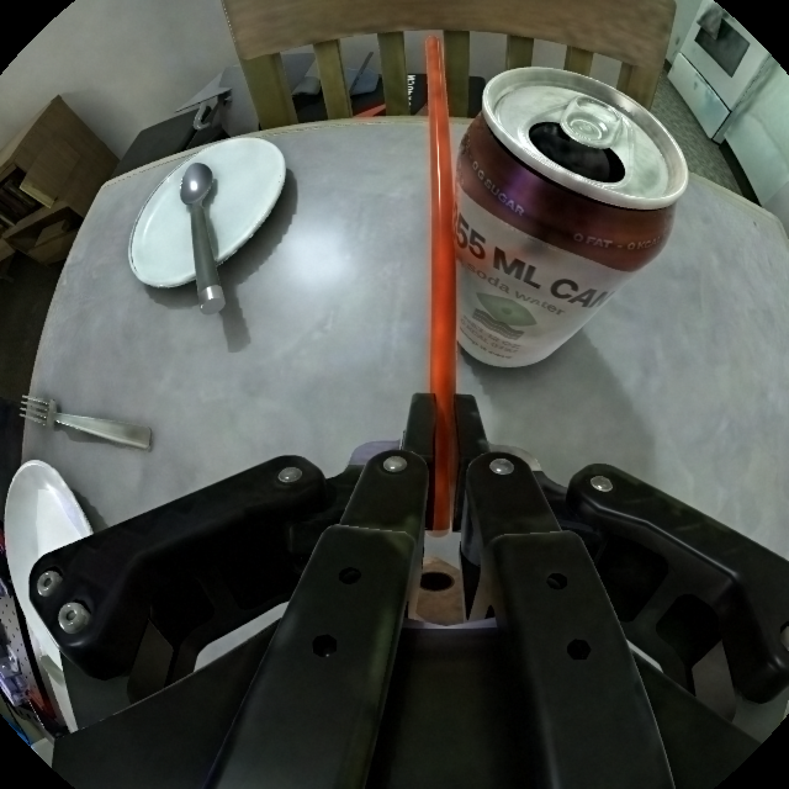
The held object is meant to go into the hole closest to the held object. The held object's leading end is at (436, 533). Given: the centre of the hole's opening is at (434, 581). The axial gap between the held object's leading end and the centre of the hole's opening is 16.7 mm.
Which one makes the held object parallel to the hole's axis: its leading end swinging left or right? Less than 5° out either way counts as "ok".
ok
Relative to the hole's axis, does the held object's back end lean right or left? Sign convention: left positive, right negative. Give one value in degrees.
-1
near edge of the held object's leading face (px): (436, 538)
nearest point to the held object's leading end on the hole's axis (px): (437, 536)
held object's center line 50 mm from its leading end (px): (443, 377)
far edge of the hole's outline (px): (435, 572)
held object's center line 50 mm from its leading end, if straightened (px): (441, 376)
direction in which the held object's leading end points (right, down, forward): [-0.03, 1.00, -0.04]
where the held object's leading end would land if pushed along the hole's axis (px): (434, 577)
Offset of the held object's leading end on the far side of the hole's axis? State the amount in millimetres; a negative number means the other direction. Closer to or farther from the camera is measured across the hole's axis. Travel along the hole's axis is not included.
2
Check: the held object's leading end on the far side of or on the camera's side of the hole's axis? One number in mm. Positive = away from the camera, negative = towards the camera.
2
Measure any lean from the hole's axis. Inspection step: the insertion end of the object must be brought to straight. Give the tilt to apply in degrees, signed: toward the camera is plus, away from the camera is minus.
-4°
